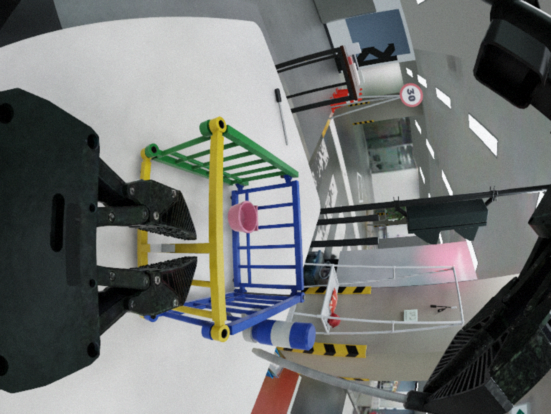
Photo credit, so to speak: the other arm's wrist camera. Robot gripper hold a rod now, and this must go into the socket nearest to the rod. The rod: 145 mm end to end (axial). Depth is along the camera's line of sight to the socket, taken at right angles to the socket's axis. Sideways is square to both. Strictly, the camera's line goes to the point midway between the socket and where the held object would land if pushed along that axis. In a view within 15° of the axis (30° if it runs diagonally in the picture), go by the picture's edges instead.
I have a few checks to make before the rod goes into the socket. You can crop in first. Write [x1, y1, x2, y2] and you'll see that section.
[200, 310, 300, 410]
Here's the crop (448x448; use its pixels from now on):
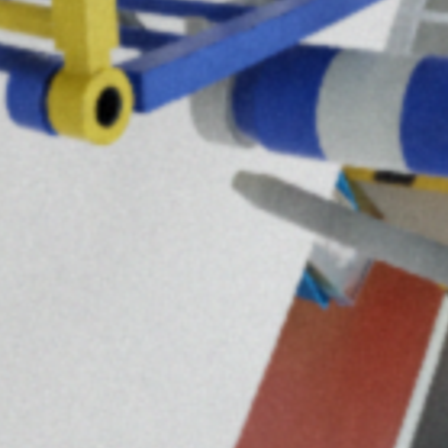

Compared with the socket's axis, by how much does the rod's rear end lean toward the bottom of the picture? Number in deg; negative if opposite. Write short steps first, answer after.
Leading end at (237, 179)
30 mm back along its center line: (405, 249)
If it were straight, that would be at (410, 208)
The difference has a component of 42.6 px toward the bottom of the picture
At about 6.36 px/mm, that's 42.6 / 6.36 = 6.7 mm
Its rear end leans asin(6.7 / 30) = 13° that way, so its leading end points toward the top of the picture
Answer: 13
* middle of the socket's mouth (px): (109, 106)
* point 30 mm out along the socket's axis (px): (261, 135)
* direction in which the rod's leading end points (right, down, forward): [-0.87, -0.14, 0.47]
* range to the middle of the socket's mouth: 20.3 cm
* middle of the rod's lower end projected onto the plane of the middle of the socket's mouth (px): (114, 153)
